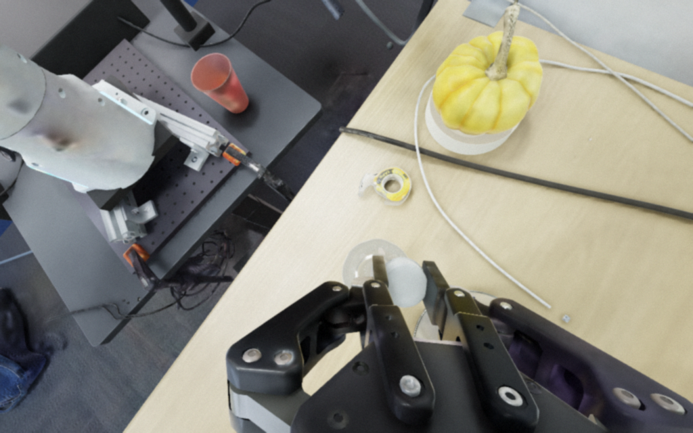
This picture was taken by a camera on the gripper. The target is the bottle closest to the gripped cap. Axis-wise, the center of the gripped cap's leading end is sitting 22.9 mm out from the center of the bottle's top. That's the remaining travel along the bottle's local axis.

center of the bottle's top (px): x=375, y=274
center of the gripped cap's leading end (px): x=401, y=279
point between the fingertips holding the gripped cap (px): x=401, y=271
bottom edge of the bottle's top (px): x=375, y=292
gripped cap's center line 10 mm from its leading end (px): x=404, y=284
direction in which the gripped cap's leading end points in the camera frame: [0.06, -0.05, 1.00]
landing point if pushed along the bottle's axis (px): x=399, y=278
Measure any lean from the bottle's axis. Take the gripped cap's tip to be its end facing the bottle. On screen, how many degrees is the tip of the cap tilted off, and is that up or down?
14°, up
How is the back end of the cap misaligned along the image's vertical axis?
Tilted down
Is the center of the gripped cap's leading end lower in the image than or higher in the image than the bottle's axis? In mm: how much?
2.4 mm lower
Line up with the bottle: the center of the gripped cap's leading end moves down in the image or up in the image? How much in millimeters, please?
2.4 mm up
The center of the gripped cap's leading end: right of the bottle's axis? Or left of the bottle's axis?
right
